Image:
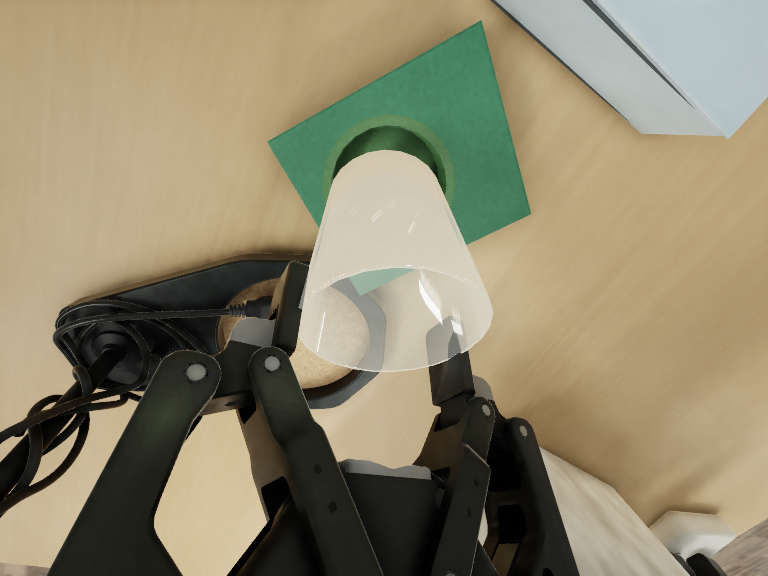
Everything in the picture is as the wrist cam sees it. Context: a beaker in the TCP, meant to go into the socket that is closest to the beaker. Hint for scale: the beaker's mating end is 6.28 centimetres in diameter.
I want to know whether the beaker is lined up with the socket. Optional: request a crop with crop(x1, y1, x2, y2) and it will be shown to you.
crop(160, 30, 530, 400)
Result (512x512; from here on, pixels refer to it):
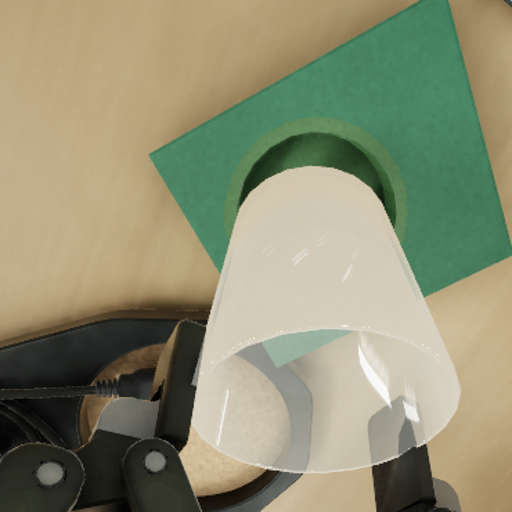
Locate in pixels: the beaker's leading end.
(311, 240)
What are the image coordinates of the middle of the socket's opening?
(317, 221)
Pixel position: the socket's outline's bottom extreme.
(316, 297)
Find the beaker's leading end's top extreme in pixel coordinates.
(313, 165)
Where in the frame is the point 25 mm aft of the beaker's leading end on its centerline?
(314, 282)
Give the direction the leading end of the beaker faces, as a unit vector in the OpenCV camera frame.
[-0.04, -0.77, 0.63]
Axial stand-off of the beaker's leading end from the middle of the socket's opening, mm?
Hard to tell when looking along the axis: probably 2 to 22 mm. A look from the side would settle it.
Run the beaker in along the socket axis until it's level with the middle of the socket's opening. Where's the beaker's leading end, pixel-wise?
(308, 233)
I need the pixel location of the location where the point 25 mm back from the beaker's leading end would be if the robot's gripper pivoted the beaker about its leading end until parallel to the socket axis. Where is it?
(318, 256)
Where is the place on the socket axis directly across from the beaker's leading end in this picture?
(321, 227)
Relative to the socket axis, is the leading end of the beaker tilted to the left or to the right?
Right
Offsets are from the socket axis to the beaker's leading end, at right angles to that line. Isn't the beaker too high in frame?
No
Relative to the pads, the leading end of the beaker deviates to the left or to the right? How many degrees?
Left, 1 deg
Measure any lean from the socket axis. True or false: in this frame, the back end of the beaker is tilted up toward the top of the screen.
False
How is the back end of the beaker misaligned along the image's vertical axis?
Tilted down
